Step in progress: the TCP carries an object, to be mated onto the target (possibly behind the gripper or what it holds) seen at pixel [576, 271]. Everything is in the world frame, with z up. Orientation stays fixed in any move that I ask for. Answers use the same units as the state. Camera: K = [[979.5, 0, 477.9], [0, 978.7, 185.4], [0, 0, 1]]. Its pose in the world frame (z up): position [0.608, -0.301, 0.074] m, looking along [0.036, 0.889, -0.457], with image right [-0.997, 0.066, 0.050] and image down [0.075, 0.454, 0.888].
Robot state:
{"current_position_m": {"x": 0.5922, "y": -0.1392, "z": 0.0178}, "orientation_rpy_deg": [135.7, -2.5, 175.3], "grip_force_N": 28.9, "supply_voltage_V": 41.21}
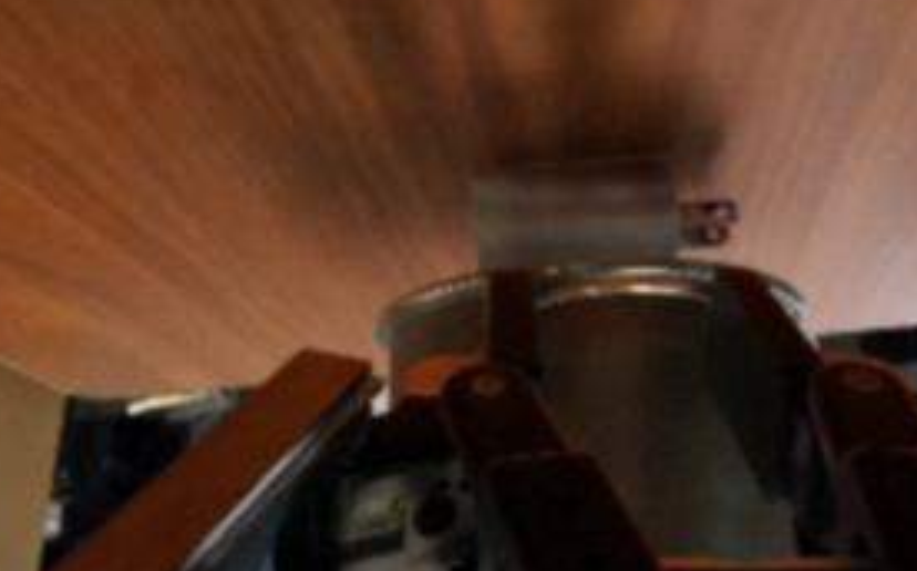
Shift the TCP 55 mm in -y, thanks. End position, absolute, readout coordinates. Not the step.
{"x": 0.5922, "y": -0.1942, "z": 0.0178}
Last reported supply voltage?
41.21 V
